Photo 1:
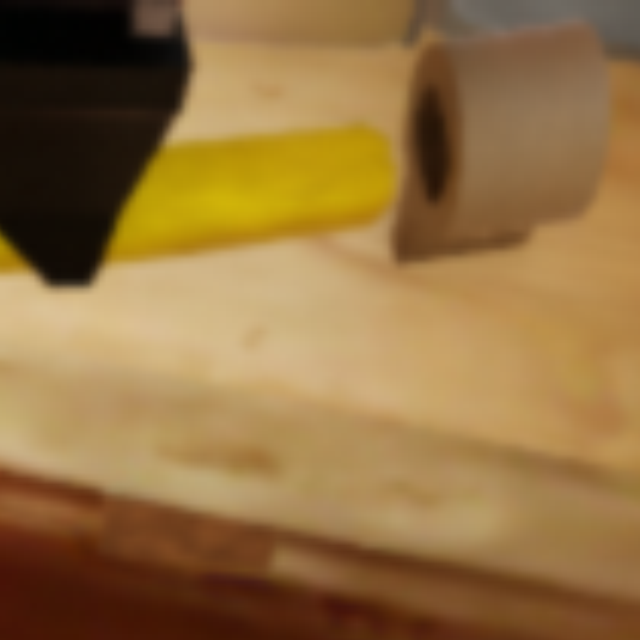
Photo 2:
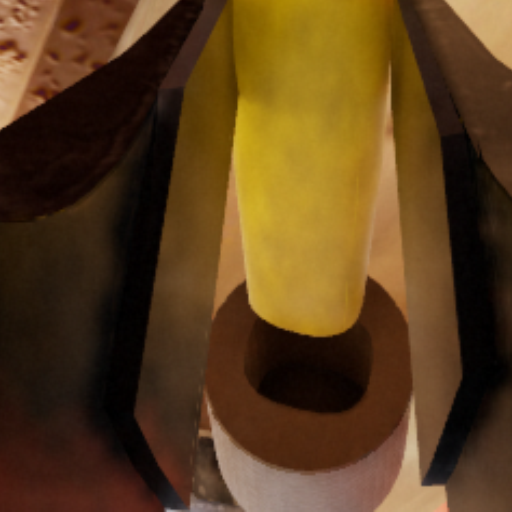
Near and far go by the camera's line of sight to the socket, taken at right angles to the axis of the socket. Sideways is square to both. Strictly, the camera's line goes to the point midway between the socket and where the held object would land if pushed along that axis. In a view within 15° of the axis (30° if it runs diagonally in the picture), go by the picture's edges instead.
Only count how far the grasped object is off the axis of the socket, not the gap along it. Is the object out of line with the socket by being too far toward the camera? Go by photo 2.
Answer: No

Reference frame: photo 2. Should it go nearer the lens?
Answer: Yes

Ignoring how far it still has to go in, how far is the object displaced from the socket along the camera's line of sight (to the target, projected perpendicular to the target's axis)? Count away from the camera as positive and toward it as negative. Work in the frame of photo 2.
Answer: +6.3 mm
